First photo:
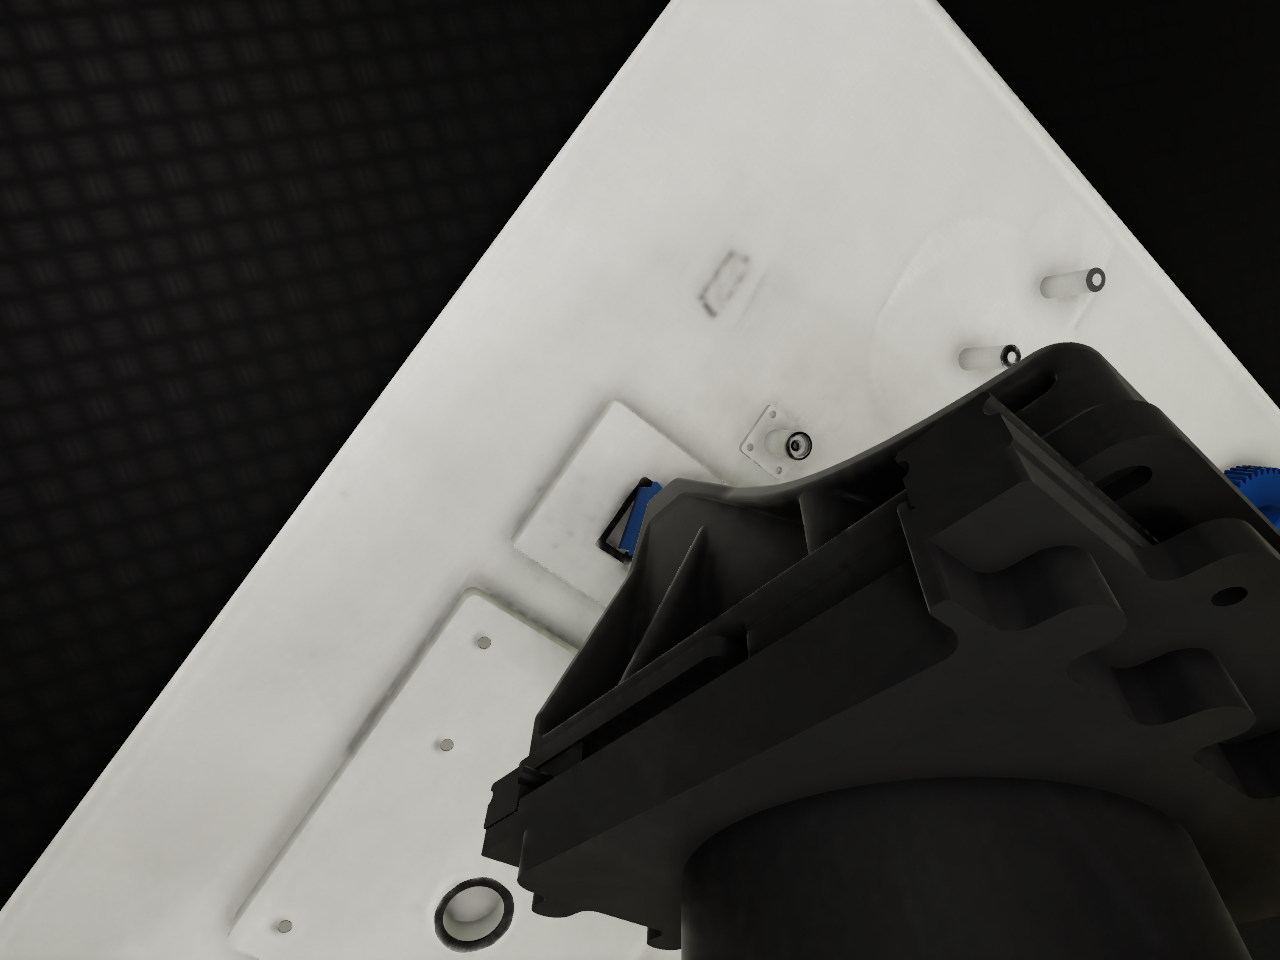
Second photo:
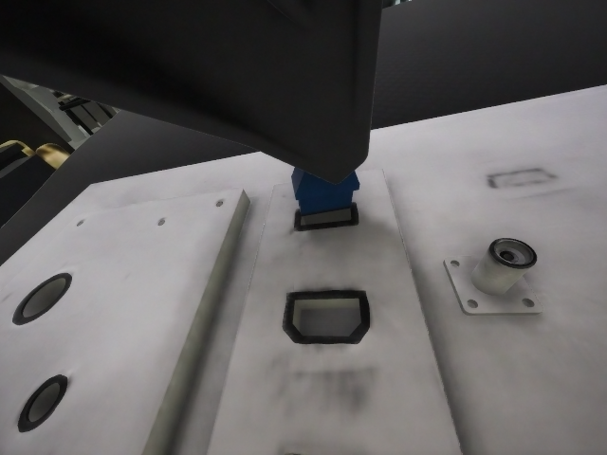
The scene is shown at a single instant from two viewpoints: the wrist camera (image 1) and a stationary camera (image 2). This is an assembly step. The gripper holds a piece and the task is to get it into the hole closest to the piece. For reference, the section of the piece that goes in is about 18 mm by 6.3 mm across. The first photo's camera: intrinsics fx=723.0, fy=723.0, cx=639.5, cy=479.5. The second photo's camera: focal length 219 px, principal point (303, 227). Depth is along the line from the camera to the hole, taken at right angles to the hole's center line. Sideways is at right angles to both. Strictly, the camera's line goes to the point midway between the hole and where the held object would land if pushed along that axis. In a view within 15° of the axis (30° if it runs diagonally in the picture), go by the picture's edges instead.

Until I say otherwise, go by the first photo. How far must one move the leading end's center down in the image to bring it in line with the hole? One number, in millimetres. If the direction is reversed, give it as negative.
+0.5
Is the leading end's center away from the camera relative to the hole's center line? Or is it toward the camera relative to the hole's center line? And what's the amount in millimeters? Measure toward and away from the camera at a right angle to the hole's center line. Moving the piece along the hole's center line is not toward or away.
Toward, 0.5 mm
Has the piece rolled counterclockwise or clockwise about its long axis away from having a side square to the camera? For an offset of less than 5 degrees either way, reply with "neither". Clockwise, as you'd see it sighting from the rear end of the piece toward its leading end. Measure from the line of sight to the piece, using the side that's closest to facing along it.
Clockwise
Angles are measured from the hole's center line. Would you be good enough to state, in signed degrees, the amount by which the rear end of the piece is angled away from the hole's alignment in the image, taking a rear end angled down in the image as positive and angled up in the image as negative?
-9.9°
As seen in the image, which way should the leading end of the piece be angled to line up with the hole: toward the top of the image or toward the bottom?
top
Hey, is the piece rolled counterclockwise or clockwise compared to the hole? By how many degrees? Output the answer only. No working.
Counterclockwise, 13.1 degrees
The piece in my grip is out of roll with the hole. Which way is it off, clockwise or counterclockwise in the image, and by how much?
Counterclockwise, by 13.1°.
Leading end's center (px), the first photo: (638, 520)
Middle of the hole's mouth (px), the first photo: (634, 520)
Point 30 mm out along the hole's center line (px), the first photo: (668, 541)
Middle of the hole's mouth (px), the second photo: (324, 215)
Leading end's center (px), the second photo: (324, 205)
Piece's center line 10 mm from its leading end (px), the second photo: (324, 185)
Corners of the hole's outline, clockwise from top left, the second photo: (301, 211), (349, 205), (351, 220), (299, 225)
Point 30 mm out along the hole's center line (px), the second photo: (307, 142)
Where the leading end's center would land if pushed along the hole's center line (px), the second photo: (326, 214)
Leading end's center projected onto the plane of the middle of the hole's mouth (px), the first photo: (633, 518)
